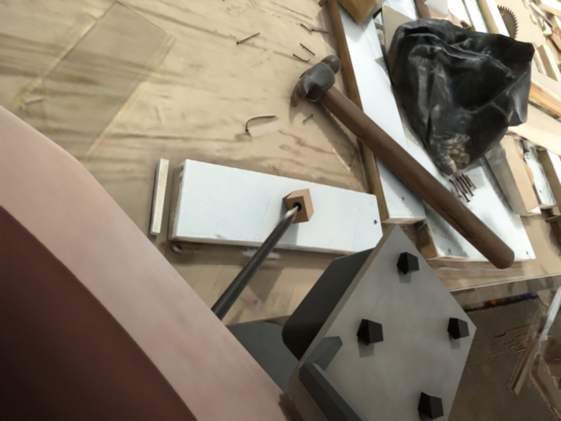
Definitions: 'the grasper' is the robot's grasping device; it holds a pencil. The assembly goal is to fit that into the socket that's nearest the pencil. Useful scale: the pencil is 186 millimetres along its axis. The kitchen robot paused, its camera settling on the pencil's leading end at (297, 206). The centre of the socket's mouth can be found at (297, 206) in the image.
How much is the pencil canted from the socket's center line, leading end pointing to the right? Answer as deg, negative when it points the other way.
8

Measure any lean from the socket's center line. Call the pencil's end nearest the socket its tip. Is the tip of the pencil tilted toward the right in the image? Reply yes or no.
yes

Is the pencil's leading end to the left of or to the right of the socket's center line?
right

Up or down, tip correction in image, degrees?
Down 10°

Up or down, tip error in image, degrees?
Up 10°

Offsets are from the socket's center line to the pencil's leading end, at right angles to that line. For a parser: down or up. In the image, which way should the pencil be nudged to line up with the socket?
down

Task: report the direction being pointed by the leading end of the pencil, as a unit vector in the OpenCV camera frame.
[0.36, -0.42, 0.83]

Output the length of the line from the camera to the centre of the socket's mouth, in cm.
26.4 cm

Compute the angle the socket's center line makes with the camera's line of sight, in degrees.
18

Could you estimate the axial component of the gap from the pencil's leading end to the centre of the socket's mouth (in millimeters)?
8.9

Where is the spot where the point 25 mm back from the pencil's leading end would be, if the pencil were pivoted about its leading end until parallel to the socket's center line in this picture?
(290, 216)

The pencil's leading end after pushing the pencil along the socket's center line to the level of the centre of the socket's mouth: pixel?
(299, 203)

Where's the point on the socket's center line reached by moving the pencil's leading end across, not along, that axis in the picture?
(294, 209)
